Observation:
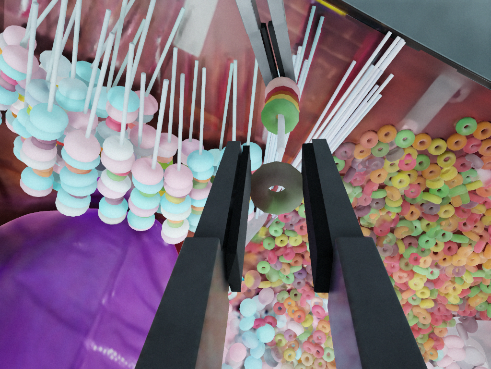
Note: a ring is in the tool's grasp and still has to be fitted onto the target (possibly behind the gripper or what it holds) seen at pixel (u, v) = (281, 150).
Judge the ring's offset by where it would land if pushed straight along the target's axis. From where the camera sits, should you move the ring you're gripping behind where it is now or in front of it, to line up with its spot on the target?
Behind
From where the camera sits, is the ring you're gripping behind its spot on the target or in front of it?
In front
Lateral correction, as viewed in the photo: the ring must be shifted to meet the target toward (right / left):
Right
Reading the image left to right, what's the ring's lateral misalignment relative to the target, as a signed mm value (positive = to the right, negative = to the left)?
-1.6 mm
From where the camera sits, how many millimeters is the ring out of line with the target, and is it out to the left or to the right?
1.6 mm, to the left
